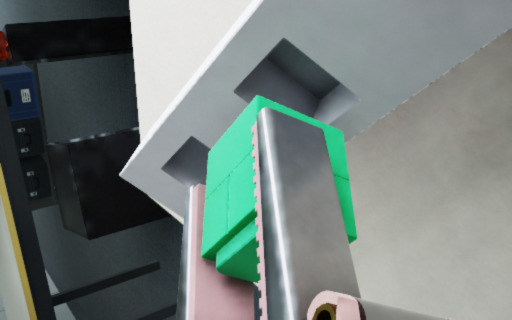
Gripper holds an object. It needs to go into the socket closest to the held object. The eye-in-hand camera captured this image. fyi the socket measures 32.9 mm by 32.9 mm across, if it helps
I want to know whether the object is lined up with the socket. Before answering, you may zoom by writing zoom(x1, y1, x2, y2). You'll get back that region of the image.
zoom(110, 0, 400, 290)
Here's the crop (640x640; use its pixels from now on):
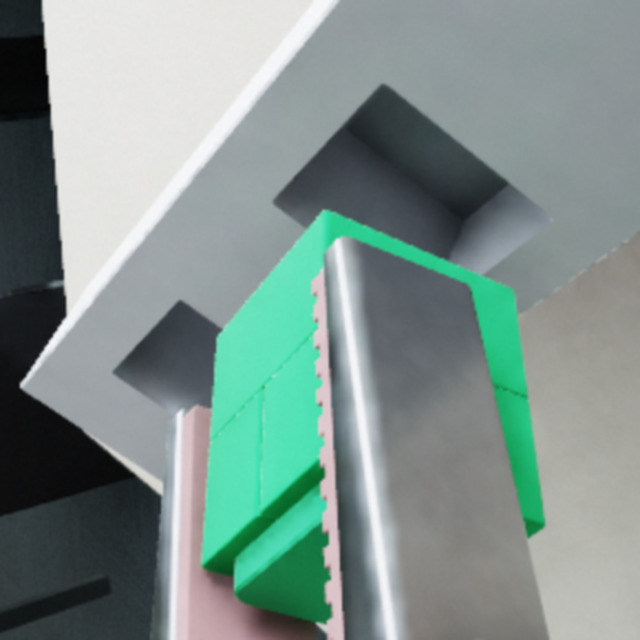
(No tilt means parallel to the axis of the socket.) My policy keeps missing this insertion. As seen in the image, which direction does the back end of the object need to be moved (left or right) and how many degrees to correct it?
Left, 19 degrees
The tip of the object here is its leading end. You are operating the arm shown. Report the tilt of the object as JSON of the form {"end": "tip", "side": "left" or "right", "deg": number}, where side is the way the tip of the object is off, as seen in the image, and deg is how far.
{"end": "tip", "side": "left", "deg": 19}
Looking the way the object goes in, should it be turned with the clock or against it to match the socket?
With it
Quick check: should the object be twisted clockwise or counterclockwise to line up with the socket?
clockwise
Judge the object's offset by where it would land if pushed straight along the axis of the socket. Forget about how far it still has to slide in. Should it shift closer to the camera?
Yes
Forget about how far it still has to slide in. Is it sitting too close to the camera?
No
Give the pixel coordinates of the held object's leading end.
(361, 314)
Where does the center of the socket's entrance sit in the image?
(406, 210)
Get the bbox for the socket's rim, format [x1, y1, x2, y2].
[270, 81, 555, 318]
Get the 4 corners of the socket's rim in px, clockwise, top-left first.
(383, 81), (555, 219), (425, 318), (270, 202)
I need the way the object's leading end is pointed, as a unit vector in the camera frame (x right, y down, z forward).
[0.00, -0.79, 0.62]
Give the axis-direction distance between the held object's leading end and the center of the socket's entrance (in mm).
21.4 mm
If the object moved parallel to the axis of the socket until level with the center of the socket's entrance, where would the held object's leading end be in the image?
(403, 221)
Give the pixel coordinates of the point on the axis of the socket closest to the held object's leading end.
(364, 302)
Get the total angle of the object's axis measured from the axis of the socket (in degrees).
19°
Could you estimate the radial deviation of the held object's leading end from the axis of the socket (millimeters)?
2.5 mm
